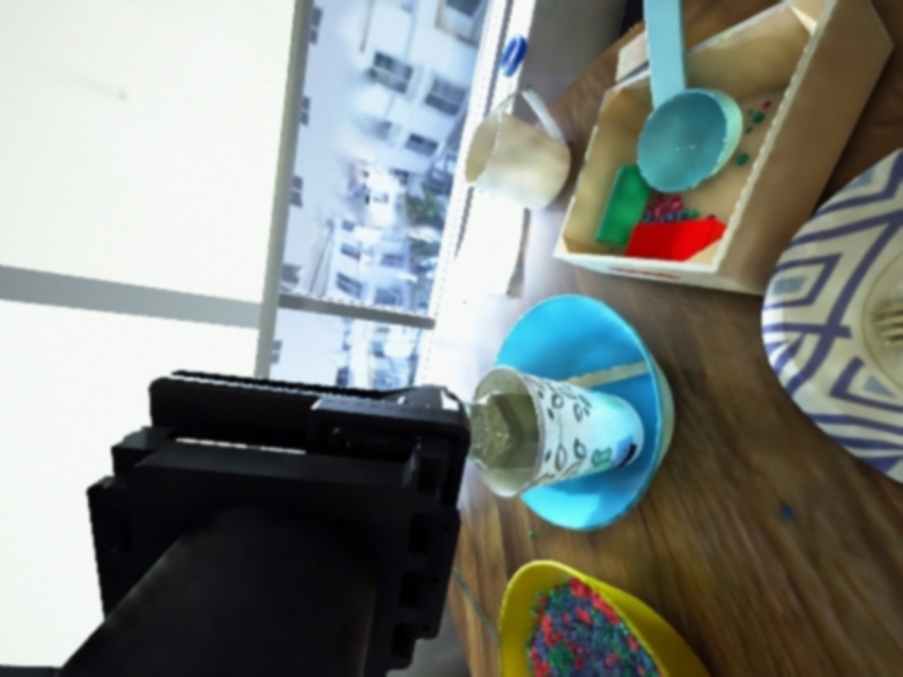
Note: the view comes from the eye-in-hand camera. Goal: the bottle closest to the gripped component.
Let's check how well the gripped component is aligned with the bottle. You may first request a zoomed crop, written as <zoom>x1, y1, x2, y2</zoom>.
<zoom>390, 370, 570, 550</zoom>
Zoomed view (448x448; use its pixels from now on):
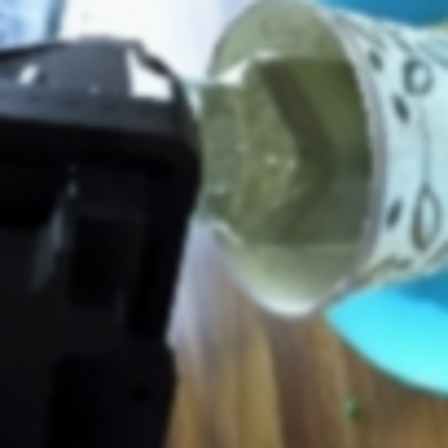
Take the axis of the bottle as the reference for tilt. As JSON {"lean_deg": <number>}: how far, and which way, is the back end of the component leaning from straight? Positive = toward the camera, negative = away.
{"lean_deg": 7}
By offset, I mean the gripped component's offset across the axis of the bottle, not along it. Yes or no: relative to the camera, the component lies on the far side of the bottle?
No
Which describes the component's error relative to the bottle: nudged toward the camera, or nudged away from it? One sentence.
It's nudged toward the camera.
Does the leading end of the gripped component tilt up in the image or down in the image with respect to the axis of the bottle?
Up
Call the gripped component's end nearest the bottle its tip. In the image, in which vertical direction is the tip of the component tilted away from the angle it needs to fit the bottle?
Up
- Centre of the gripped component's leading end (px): [146, 143]
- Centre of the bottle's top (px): [176, 149]
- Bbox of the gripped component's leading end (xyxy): [100, 50, 202, 240]
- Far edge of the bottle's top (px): [144, 148]
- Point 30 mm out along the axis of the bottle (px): [70, 148]
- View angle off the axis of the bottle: 62°
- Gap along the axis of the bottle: 15.9 mm
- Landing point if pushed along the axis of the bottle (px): [203, 143]
